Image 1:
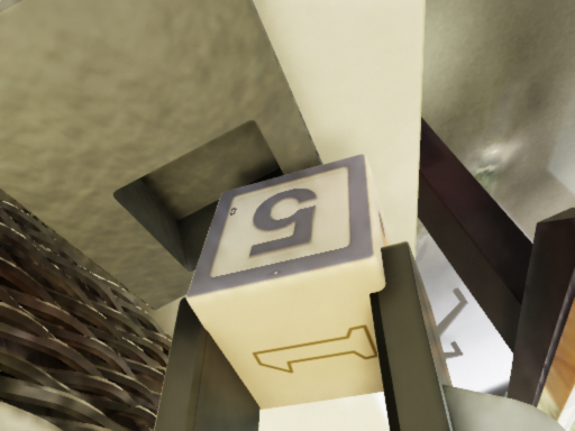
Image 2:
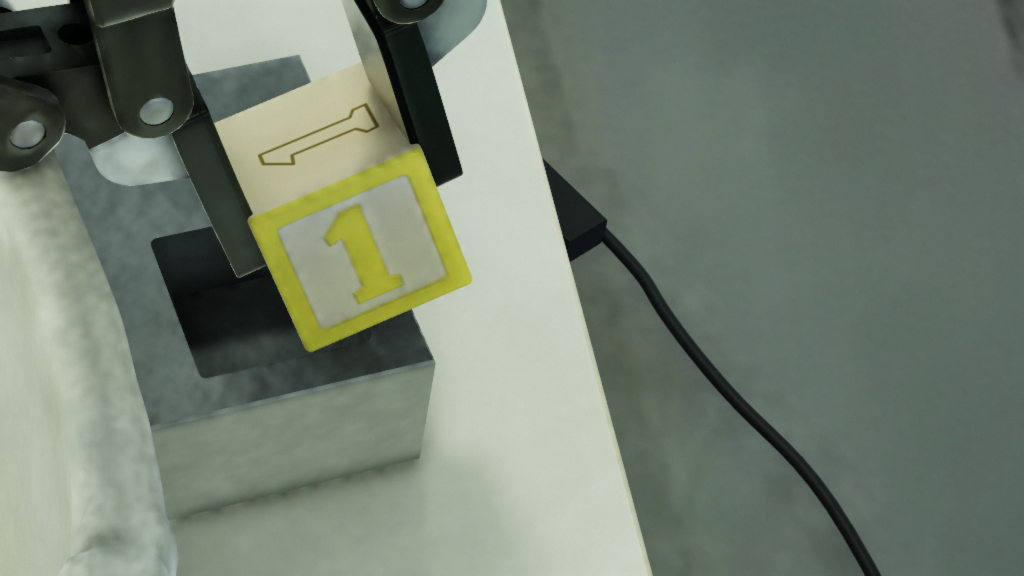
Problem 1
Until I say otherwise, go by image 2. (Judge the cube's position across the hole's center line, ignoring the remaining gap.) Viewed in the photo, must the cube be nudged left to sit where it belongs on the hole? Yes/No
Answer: Yes
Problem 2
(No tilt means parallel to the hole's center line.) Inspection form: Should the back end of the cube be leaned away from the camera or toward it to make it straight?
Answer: The back end should be leaned 11° toward the camera.
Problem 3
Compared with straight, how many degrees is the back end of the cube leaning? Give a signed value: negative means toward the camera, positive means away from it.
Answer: +11°
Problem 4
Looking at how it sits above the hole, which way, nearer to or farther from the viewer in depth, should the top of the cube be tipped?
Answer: Toward the viewer
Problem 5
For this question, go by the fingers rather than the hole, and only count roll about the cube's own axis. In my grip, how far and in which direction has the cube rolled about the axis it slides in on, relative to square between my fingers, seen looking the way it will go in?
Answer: 2° clockwise
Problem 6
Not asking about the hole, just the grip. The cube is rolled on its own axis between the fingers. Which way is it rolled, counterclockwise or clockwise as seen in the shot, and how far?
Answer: Clockwise, 2°
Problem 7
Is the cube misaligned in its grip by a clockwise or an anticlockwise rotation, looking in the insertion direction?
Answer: Clockwise
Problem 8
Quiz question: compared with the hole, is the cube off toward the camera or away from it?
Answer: Toward it
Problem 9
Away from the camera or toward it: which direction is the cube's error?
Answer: Toward the camera.
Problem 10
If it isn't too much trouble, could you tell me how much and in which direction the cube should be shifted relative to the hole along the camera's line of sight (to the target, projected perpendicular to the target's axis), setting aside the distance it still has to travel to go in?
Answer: 2.2 mm away from the camera
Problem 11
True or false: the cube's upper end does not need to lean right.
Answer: false
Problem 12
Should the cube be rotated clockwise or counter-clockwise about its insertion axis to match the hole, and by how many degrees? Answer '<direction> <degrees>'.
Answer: counter-clockwise 2
